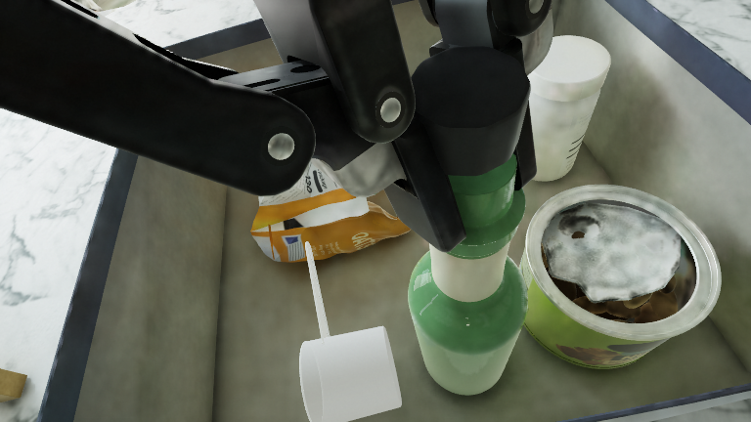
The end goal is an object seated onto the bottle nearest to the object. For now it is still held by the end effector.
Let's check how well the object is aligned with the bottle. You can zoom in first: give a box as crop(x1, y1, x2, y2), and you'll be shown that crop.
crop(360, 30, 560, 230)
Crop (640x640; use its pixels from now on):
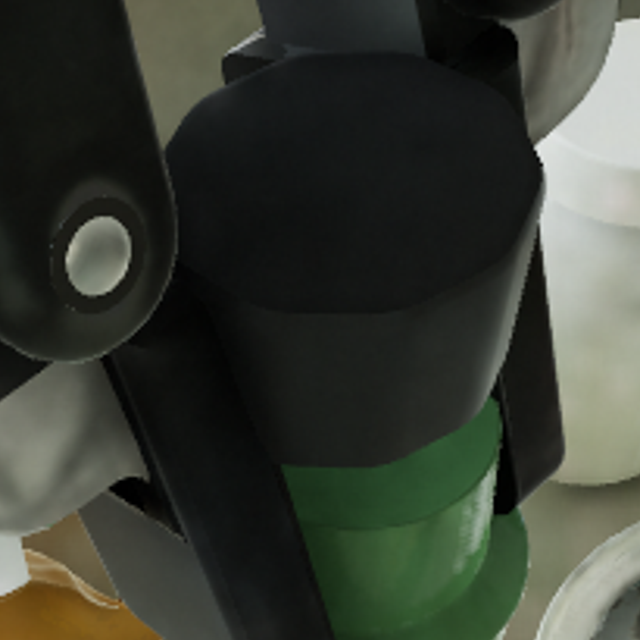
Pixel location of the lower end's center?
(331, 338)
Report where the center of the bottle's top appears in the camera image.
(359, 420)
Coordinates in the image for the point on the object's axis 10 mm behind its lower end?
(337, 229)
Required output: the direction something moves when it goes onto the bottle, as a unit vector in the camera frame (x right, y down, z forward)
[0.17, 0.56, 0.81]
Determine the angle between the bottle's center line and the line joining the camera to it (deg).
41
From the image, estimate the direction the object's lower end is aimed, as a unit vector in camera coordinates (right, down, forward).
[0.16, 0.50, 0.85]
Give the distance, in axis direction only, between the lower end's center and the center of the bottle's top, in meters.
0.0093
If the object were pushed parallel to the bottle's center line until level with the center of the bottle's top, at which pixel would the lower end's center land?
(329, 428)
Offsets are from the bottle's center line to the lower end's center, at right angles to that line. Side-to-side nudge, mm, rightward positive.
2.1 mm
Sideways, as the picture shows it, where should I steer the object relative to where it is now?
Further right
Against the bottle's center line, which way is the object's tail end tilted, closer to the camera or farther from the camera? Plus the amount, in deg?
4 degrees closer
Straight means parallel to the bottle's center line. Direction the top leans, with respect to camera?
Toward the camera.
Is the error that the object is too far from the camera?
No
